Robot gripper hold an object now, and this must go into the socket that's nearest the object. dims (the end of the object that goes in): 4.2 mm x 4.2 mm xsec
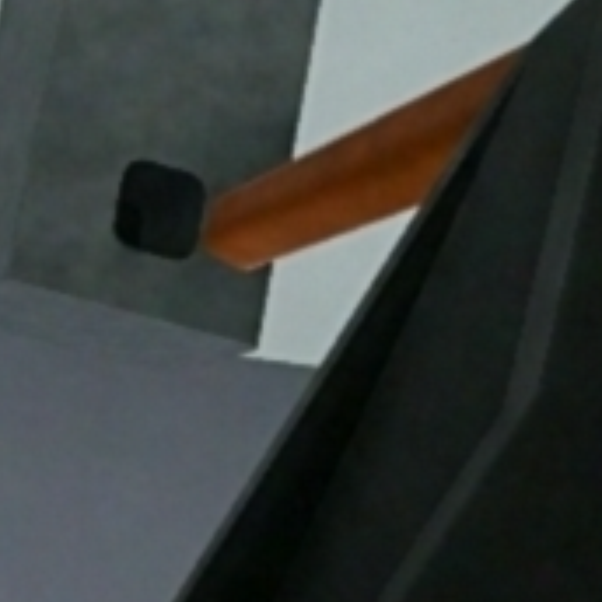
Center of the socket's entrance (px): (159, 209)
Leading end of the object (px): (232, 233)
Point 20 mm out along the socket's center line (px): (287, 154)
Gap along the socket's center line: 13.3 mm
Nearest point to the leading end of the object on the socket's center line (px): (241, 174)
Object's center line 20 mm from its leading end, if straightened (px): (378, 176)
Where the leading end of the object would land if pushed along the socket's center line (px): (151, 265)

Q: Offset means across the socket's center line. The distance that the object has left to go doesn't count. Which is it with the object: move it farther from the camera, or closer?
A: Move it farther from the camera, 2.1 mm.

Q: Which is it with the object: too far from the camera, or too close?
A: Too close to the camera, 2.1 mm.

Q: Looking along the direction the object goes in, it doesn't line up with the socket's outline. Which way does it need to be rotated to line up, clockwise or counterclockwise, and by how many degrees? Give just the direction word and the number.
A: counterclockwise 14

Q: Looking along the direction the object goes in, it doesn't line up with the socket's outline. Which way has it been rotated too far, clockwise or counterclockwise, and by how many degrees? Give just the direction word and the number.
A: clockwise 14

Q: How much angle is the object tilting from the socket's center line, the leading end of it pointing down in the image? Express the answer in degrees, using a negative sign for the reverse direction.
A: 1

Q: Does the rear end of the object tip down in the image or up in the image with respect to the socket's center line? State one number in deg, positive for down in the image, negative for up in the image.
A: -1
